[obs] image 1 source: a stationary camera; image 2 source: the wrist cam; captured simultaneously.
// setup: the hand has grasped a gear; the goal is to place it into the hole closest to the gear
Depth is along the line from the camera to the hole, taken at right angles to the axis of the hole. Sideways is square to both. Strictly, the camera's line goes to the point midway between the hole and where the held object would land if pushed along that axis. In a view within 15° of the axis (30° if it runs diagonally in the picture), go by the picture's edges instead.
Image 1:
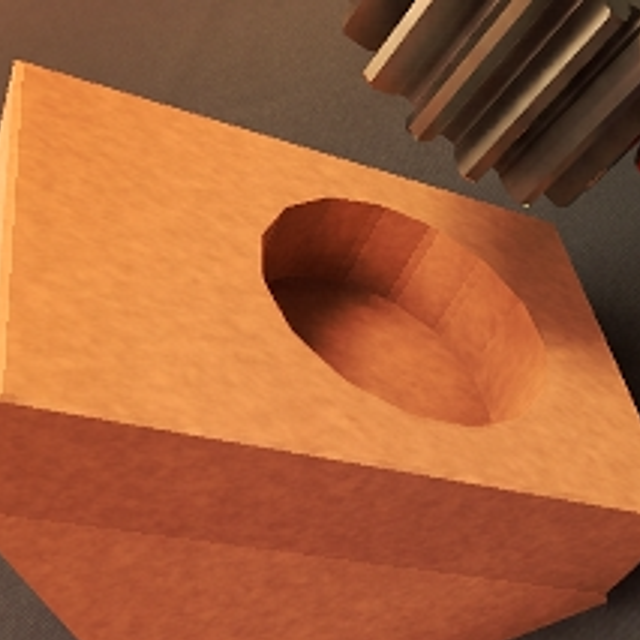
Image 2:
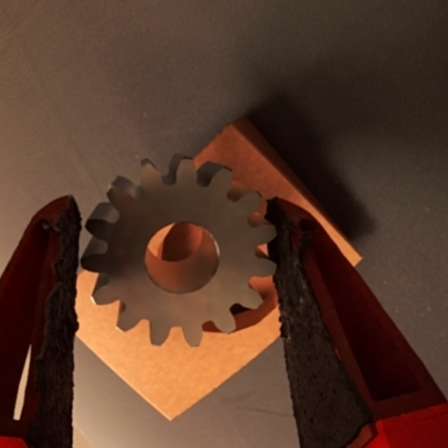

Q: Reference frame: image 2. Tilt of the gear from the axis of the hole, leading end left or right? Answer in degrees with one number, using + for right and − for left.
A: -10
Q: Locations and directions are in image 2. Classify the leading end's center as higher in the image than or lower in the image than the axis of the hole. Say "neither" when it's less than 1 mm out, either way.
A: Higher
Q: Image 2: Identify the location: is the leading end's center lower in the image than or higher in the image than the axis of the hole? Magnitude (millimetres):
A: Higher, 16.6 mm
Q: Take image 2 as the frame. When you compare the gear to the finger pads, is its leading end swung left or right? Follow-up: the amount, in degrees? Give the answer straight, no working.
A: 0°
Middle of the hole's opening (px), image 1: (409, 304)
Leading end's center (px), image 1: (471, 85)
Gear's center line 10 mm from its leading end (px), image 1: (520, 26)
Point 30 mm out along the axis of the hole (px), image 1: (529, 114)
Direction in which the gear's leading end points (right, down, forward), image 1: [-0.53, 0.48, 0.71]
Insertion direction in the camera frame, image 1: [-0.40, 0.61, 0.68]
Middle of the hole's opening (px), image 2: (222, 271)
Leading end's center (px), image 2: (173, 233)
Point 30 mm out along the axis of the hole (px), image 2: (221, 305)
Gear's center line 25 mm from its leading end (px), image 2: (181, 258)
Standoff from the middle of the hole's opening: 21.7 mm
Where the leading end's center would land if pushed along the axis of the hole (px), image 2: (181, 219)
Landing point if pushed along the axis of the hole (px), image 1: (398, 212)
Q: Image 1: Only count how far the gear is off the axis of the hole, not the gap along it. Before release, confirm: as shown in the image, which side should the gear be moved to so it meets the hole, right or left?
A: Right
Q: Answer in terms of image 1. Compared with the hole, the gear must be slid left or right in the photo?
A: Right
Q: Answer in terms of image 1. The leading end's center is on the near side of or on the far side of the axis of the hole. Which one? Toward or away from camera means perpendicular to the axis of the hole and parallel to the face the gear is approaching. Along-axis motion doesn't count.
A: Far side
